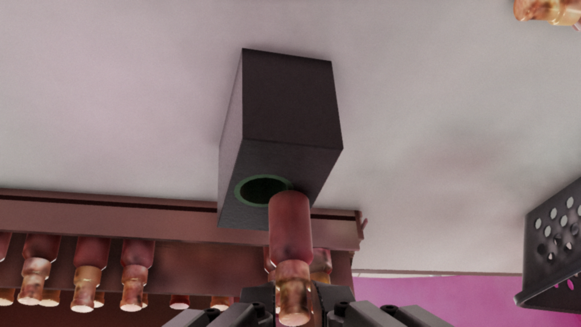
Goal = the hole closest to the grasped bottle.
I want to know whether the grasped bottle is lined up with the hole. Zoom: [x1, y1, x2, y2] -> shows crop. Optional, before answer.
[170, 87, 410, 327]
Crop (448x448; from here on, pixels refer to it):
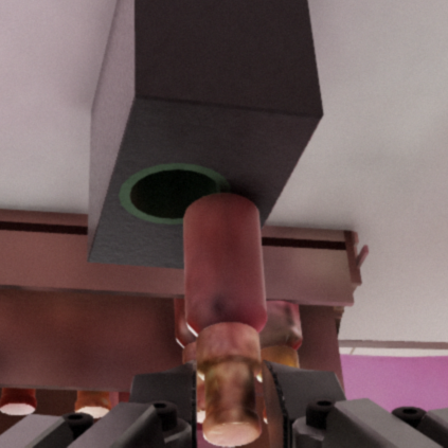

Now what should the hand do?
Swing the grasped bottle's rear end 3° further from the camera, pivoting on its leading end. Move the grasped bottle 11.1 mm to the left and 6.0 mm nearer to the camera. Then slide it straight in.

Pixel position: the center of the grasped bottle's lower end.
(221, 211)

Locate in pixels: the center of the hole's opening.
(175, 195)

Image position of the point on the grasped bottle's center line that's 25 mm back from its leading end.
(226, 300)

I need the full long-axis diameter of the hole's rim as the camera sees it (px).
90

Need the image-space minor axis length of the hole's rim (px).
49

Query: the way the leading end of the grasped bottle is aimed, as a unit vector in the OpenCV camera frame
[-0.05, -0.78, 0.62]

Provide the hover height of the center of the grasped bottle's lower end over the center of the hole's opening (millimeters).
1.8

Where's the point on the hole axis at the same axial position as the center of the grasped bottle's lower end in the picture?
(175, 201)

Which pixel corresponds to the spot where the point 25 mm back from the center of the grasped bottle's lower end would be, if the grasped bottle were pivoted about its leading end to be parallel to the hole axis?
(226, 302)

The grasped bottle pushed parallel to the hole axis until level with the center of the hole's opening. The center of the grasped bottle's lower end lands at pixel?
(220, 205)
